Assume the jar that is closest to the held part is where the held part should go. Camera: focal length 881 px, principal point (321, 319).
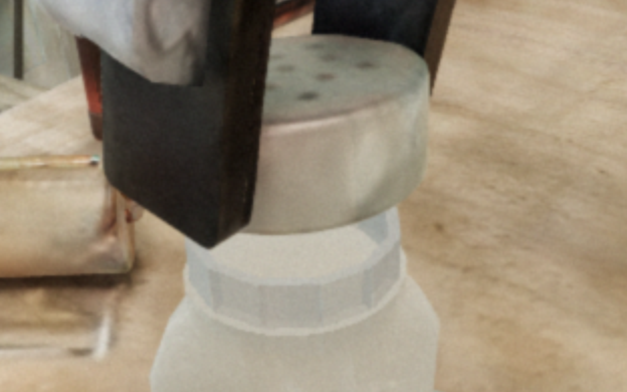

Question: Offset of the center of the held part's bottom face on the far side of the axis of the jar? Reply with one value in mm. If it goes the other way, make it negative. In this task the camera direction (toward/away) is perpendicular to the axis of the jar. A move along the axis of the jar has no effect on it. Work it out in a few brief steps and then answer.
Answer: Leading end at (297, 173), jar at (292, 222)
Gap along the axis ≈ 10.3 mm
Pushed straight on, it lands at (299, 230)
Its miss has a component of 8.4 px to the near side
Scale that way ≈ 3.34 px/mm
Offset = 8.4 / 3.34 = 2.5 mm
Answer: -2.5
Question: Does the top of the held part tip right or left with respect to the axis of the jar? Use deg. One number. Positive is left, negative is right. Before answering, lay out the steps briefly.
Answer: Leading end at (297, 173)
10 mm back along its center line: (291, 111)
If it were straight, that would be at (295, 113)
The difference has a component of 3.6 px left
At about 6.82 px/mm, that's 3.6 / 6.82 = 0.5 mm
Its top leans asin(0.5 / 10) = 3° that way, so its leading end points right
Answer: 3
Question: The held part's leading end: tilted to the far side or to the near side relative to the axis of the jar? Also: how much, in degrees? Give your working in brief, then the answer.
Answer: If it were straight, the held part would be seen about 61° from end-on
It's seen about 65° from end-on
Its top leans 65 - 61 = 4° to the far side, so its leading end points to the near side
Answer: 4° to the near side
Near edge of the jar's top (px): (295, 286)
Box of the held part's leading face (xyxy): [166, 122, 428, 239]
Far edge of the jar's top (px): (291, 169)
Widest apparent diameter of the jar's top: 215 px
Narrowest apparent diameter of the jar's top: 115 px
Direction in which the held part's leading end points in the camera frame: [0.07, 0.82, 0.56]
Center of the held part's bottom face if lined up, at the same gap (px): (290, 165)
